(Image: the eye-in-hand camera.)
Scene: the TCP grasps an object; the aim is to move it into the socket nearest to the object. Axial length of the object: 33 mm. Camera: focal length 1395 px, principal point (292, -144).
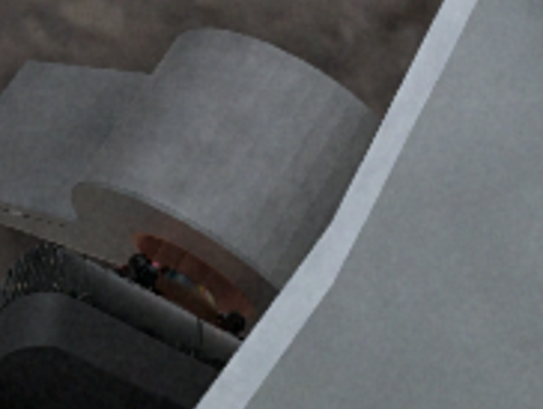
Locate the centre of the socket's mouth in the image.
(193, 276)

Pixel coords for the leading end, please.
(174, 278)

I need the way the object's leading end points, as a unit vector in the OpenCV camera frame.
[0.38, -0.79, 0.48]

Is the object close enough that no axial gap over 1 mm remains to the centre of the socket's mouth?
yes

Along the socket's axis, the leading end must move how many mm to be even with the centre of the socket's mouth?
0.9 mm

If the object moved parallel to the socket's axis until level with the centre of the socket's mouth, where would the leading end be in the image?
(177, 273)

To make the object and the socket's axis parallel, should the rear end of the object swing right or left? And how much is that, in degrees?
left, 8°

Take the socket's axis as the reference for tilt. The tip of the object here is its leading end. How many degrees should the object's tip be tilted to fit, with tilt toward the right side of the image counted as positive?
8°

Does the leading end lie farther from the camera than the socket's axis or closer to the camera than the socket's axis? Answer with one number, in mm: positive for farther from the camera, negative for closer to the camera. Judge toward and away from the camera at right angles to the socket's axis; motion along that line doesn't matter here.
+3.1

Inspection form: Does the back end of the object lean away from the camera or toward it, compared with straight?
The back end leans 3° away from the camera.

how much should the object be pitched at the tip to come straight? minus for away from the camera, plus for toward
-3°

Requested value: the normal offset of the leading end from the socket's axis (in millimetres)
3.7 mm
